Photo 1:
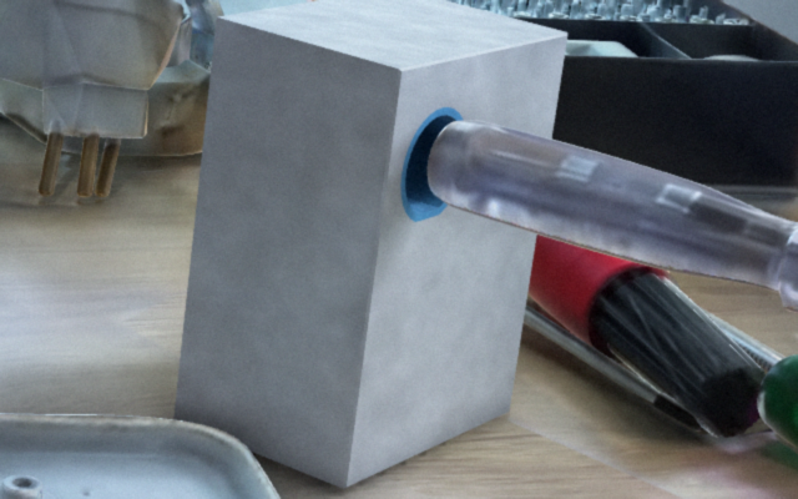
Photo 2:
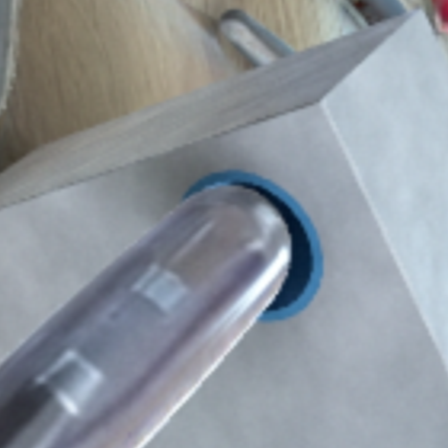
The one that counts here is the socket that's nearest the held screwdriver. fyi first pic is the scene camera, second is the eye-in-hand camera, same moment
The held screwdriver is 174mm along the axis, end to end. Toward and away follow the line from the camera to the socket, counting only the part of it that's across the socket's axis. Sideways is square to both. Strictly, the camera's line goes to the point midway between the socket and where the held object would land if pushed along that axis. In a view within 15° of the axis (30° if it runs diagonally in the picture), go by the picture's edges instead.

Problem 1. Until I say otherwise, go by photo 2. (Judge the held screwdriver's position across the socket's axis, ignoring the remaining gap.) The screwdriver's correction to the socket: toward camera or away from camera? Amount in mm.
Away from camera, 4.0 mm.

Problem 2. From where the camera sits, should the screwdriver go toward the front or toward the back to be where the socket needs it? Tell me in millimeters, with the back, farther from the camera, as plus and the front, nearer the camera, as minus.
+4.0 mm
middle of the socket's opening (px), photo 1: x=434, y=165
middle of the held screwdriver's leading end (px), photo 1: x=443, y=157
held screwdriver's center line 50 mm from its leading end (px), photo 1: x=678, y=227
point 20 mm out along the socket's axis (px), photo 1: x=524, y=193
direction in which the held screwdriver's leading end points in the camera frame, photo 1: [-0.81, -0.26, 0.52]
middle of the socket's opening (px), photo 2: x=246, y=246
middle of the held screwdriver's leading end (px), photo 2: x=244, y=232
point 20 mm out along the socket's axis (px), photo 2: x=181, y=314
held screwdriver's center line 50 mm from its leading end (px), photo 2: x=48, y=424
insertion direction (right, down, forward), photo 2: [0.52, -0.22, 0.83]
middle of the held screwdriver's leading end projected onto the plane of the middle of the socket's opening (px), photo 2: x=254, y=221
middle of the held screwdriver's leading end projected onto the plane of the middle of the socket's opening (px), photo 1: x=428, y=152
